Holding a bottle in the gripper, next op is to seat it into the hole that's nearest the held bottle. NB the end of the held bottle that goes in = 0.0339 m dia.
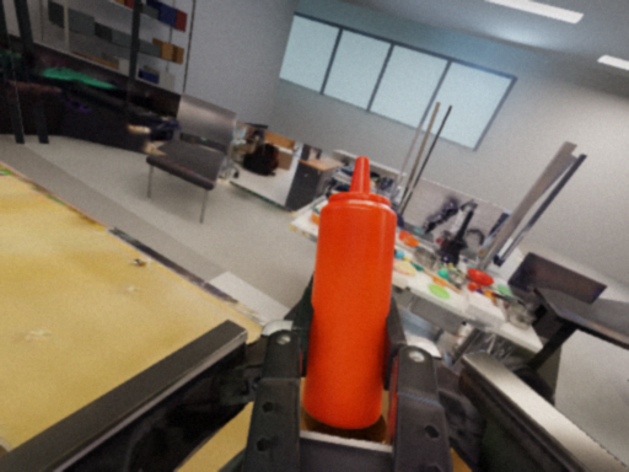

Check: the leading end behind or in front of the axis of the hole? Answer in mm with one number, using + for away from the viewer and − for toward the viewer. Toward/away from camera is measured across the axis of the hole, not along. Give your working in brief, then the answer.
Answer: Leading end at [340, 408], hole at [344, 418]
Gap along the axis ≈ 3.7 mm
Pushed straight in, it lands at [339, 417]
Its miss has a component of 0.2 px away from the viewer
Scale that way ≈ 1.61 px/mm
Offset = 0.2 / 1.61 = 0.1 mm
So: 0.1
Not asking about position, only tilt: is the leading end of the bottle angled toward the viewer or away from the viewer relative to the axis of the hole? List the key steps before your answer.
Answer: Leading end at [340, 408]
50 mm back along its center line: [350, 291]
If it were straight, that would be at [354, 295]
The difference has a component of 5.5 px away from the viewer
At about 0.62 px/mm, that's 5.5 / 0.62 = 8.9 mm
Its rear end leans asin(8.9 / 50) = 10° that way, so its leading end points toward the viewer
So: Toward
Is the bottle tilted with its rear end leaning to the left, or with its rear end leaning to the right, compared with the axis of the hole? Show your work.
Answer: Leading end at [340, 408]
50 mm back along its center line: [350, 291]
If it were straight, that would be at [354, 295]
The difference has a component of 3.9 px to the left
At about 2.36 px/mm, that's 3.9 / 2.36 = 1.7 mm
Its rear end leans asin(1.7 / 50) = 2° that way, so its leading end points to the right
So: Left
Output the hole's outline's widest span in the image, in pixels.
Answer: 86 px
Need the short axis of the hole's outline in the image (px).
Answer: 58 px
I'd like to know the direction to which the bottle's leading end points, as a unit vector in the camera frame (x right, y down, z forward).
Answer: [-0.10, 0.99, -0.09]
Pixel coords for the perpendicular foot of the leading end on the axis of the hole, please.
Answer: [345, 410]
